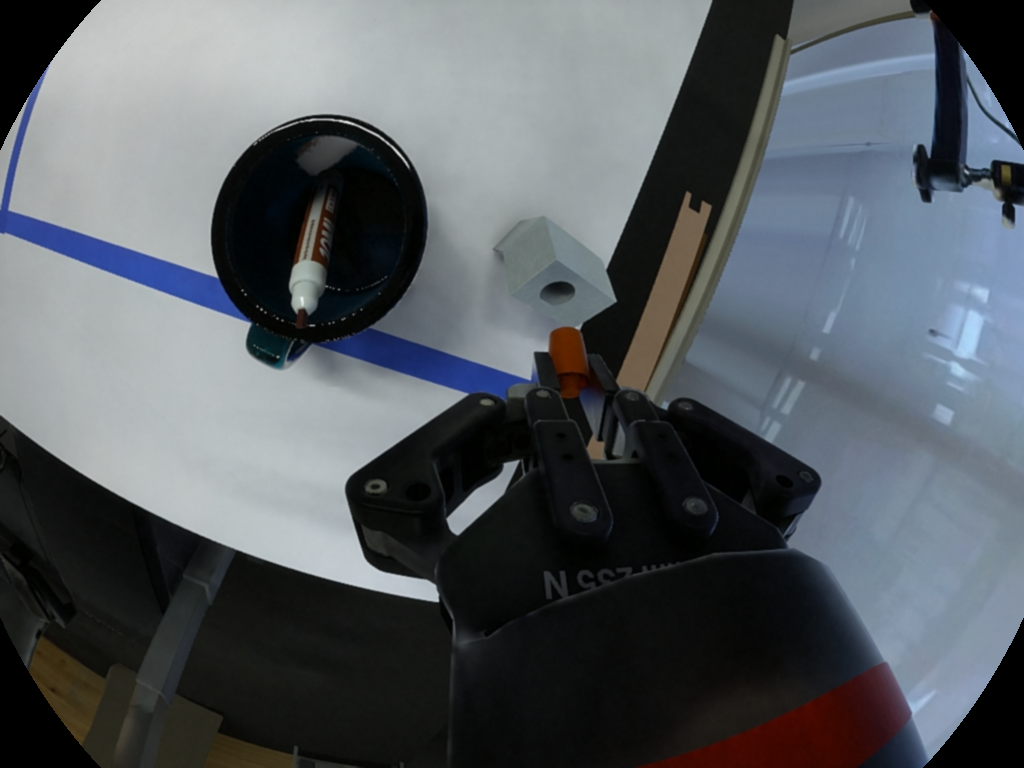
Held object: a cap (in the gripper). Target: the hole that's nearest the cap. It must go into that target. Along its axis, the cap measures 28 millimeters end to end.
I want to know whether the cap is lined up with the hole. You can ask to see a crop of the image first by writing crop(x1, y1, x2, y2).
crop(440, 210, 680, 450)
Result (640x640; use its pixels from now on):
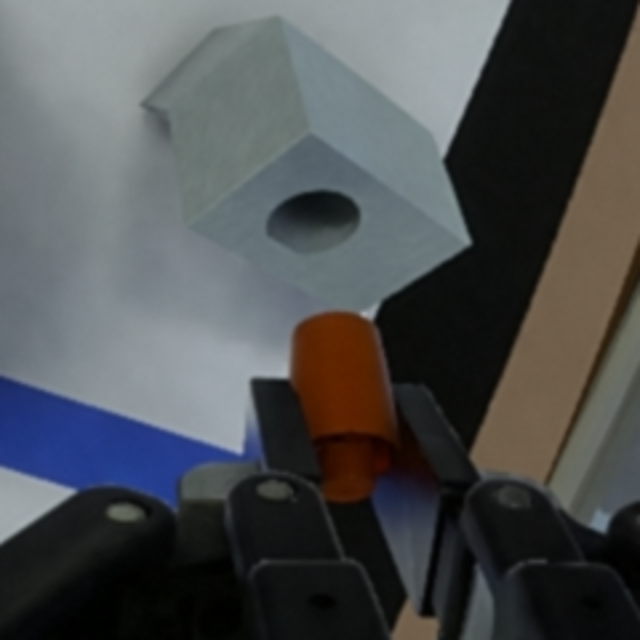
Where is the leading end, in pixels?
[334, 336]
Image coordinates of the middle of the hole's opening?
[313, 223]
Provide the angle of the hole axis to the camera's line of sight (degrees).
50.0
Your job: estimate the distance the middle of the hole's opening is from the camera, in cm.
20.1 cm
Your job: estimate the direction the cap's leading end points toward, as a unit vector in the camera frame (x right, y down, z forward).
[0.00, -0.89, 0.45]
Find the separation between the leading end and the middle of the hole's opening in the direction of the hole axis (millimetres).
33
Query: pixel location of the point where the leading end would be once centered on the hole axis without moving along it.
[345, 365]
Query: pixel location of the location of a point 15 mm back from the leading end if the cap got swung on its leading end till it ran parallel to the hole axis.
[351, 412]
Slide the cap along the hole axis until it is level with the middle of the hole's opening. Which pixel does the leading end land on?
[301, 191]
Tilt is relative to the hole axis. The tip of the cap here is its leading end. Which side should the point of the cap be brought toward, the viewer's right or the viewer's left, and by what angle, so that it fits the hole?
The viewer's left, 6.2°
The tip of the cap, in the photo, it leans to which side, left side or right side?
right
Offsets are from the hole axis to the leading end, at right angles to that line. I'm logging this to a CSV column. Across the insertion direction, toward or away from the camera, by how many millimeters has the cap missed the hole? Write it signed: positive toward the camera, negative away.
10
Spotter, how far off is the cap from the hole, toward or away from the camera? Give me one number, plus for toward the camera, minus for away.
+10 mm
